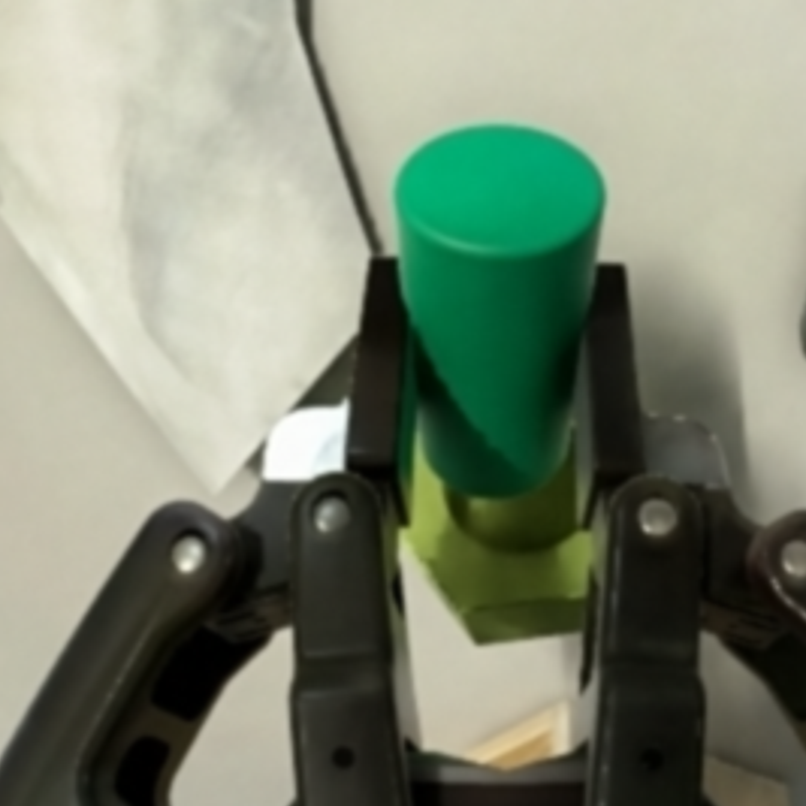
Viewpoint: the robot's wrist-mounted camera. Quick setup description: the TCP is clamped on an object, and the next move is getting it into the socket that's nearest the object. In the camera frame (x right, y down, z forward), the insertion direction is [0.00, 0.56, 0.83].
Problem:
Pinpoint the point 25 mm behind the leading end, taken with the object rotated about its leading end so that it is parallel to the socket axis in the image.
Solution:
(480, 363)

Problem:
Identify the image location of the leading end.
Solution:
(493, 437)

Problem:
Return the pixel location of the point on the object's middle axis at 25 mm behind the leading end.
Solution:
(495, 354)

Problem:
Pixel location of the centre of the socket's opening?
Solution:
(521, 479)

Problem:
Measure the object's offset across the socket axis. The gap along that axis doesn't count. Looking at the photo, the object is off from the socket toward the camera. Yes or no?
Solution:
No

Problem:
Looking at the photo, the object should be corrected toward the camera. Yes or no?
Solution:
Yes

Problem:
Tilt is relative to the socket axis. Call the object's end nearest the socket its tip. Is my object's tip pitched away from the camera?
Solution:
No.

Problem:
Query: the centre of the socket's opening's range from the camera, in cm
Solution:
16.3 cm

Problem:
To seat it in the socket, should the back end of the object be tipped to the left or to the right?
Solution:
left

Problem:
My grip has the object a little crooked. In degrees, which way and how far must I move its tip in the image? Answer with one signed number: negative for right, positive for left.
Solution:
-6.2°

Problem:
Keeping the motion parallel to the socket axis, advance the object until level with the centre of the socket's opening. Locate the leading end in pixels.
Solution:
(500, 472)
